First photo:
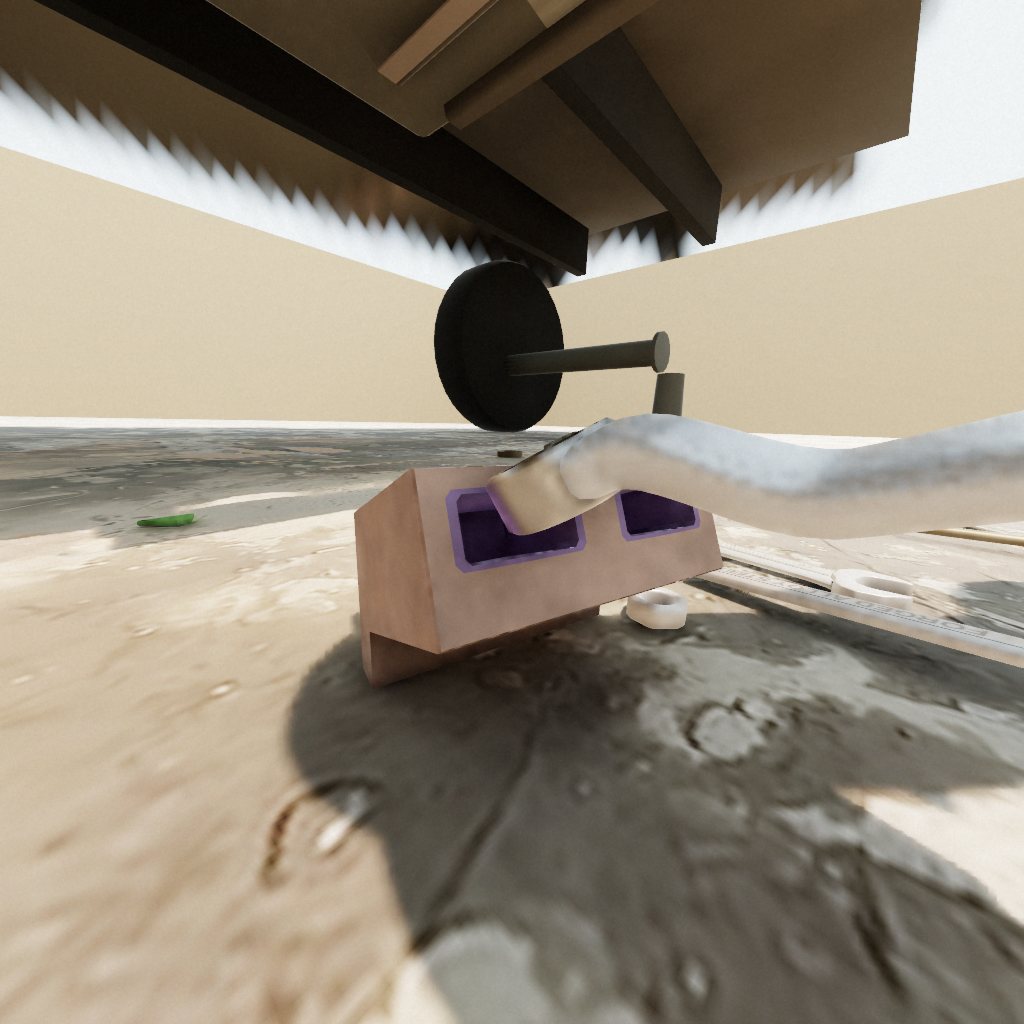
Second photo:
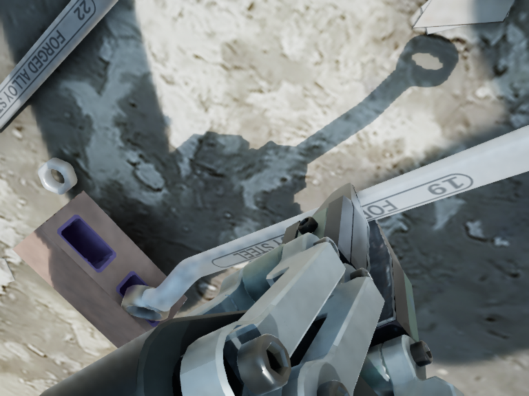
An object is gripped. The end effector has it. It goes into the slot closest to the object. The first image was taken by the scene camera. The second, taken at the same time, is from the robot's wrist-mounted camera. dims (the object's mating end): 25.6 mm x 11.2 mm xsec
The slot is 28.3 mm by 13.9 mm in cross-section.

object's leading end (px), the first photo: [521, 491]
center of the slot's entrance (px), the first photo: [522, 522]
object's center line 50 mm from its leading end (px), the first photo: [783, 394]
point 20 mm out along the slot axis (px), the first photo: [589, 505]
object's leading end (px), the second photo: [136, 306]
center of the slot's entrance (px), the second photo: [143, 298]
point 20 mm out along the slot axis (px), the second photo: [160, 293]
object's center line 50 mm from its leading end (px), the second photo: [184, 291]
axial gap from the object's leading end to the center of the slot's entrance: 0.6 mm
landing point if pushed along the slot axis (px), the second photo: [135, 306]
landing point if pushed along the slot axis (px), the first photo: [519, 492]

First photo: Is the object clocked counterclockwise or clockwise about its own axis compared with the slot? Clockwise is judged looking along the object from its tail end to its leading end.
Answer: counterclockwise

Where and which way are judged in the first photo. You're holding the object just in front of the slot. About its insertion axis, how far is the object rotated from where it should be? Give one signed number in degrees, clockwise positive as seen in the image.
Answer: -22°
